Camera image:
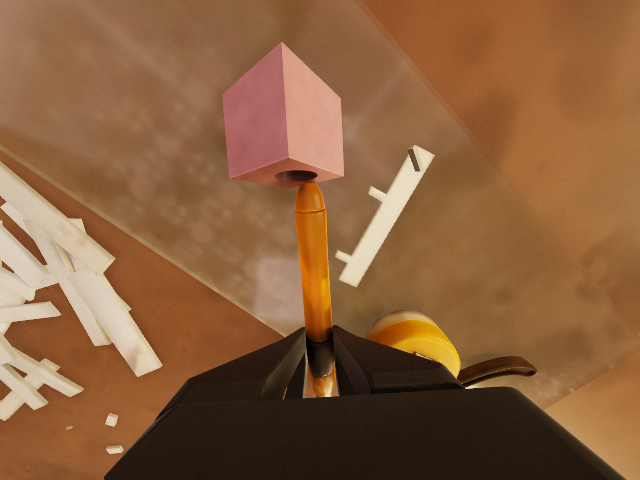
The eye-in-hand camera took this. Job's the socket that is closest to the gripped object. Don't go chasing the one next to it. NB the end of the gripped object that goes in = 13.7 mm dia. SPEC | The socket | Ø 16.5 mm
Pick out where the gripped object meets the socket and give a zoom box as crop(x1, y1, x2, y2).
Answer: crop(200, 150, 370, 320)
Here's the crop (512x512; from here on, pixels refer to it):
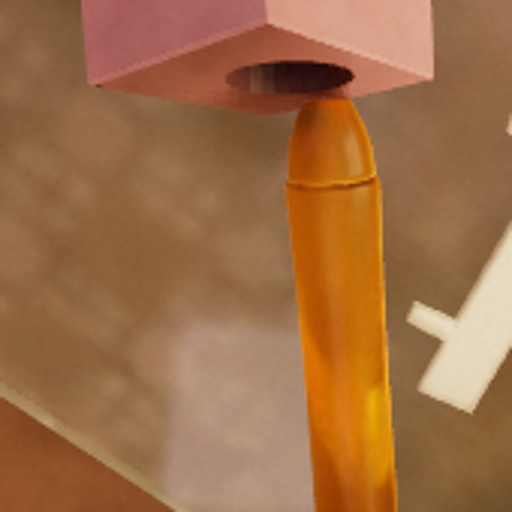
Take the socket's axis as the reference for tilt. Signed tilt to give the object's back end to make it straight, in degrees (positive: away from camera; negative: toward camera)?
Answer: -14°
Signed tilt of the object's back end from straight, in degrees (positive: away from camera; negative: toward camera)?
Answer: +14°
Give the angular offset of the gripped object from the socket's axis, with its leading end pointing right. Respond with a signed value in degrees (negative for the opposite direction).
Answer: -1
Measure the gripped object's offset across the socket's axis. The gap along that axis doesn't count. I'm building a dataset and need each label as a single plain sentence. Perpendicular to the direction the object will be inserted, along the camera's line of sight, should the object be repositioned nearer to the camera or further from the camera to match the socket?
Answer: It should be repositioned nearer to the camera.
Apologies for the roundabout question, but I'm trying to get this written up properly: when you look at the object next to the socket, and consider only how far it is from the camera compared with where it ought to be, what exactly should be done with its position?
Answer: Move it closer to the camera
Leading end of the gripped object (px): [326, 98]
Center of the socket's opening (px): [290, 79]
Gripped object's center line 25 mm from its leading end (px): [338, 270]
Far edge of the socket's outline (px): [292, 94]
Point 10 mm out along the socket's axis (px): [294, 157]
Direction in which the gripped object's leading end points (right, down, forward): [-0.06, -0.95, -0.32]
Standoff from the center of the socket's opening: 1.5 mm
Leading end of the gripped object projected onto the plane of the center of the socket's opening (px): [325, 87]
